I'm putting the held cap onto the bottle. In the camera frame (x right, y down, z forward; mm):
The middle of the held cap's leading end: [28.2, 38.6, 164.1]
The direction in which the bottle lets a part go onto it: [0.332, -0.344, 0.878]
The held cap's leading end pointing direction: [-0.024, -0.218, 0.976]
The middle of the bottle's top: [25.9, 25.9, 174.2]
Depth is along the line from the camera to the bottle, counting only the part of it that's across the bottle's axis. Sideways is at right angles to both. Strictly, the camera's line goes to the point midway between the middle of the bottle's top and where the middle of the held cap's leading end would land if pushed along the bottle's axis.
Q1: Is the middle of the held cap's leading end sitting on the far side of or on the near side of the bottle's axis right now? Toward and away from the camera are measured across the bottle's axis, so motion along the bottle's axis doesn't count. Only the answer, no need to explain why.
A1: Far side

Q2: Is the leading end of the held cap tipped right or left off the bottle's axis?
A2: Left

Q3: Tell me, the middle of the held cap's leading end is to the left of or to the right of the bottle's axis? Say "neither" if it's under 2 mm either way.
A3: Right

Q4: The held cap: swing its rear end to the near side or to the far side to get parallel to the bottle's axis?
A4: Far side
